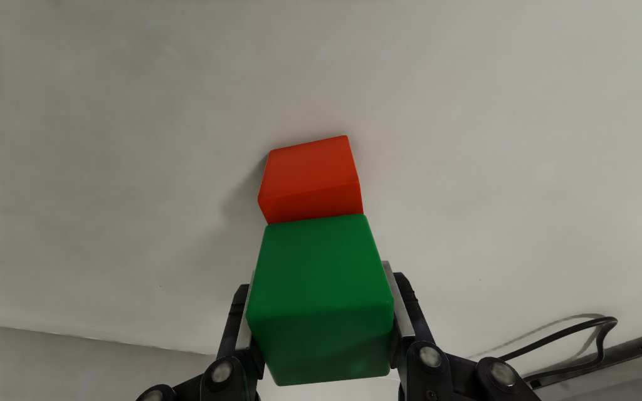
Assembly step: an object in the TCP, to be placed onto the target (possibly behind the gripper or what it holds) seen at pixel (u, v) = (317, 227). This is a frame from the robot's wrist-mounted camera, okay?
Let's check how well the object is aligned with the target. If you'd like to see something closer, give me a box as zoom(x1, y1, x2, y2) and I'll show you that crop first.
zoom(140, 81, 460, 401)
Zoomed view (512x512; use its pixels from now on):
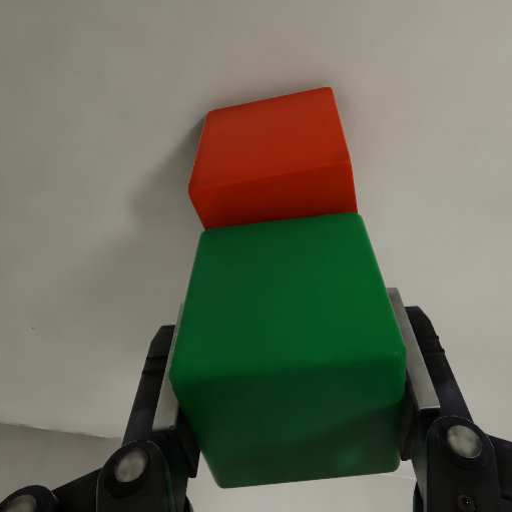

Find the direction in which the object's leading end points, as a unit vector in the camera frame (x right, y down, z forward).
[-0.04, -0.53, 0.85]

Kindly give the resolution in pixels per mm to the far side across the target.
2.2

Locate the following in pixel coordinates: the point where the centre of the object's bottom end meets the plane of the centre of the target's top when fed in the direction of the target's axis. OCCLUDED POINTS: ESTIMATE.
(288, 263)

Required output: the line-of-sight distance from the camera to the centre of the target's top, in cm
13.3 cm

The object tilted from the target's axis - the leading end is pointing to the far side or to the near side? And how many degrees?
Far side, 7.4 degrees

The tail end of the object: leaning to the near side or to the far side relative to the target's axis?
Near side

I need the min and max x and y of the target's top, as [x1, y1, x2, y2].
[184, 160, 366, 291]

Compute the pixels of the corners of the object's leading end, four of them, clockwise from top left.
(199, 227), (360, 208), (363, 321), (231, 335)

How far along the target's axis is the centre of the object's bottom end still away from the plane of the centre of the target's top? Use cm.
0.6 cm

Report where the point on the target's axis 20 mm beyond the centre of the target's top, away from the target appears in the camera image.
(285, 284)

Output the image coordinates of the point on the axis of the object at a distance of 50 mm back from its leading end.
(297, 432)

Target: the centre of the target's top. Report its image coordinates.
(284, 234)

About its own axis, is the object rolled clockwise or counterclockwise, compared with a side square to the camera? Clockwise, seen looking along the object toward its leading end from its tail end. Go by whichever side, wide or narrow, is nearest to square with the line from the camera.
Counterclockwise

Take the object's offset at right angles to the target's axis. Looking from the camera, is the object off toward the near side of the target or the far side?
Far side

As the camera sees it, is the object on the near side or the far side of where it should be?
the far side

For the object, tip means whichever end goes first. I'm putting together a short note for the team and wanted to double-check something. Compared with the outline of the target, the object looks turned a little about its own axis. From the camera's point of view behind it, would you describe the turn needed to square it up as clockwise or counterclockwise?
Counterclockwise

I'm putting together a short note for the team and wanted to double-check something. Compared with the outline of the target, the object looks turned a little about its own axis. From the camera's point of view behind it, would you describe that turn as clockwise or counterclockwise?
Clockwise
